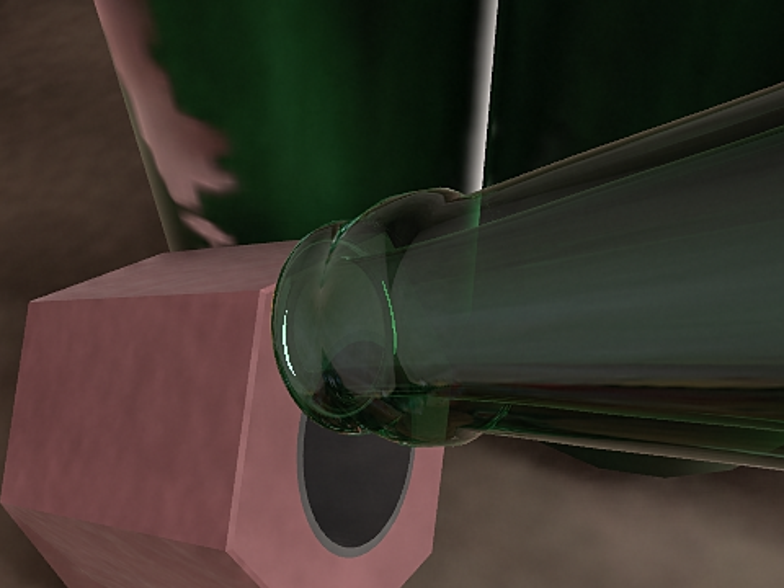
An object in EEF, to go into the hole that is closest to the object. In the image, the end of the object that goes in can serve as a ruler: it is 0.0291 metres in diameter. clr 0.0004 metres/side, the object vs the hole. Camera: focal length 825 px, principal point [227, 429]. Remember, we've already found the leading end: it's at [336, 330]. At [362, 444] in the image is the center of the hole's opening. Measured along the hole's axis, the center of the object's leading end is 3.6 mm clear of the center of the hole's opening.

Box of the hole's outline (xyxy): [302, 340, 411, 547]
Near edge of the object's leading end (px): [263, 322]
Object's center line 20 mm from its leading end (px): [476, 316]
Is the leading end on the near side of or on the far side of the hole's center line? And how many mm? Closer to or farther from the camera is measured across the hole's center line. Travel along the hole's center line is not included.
14 mm to the near side
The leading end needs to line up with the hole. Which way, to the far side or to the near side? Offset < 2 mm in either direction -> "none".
Far side
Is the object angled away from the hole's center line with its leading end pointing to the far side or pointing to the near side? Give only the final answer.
Far side
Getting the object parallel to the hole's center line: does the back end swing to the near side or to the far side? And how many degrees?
7.9° to the far side
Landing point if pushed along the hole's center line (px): [313, 330]
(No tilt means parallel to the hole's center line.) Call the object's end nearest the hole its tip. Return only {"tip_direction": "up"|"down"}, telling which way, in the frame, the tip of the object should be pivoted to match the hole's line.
{"tip_direction": "up"}
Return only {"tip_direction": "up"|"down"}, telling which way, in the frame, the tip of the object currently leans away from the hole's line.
{"tip_direction": "down"}
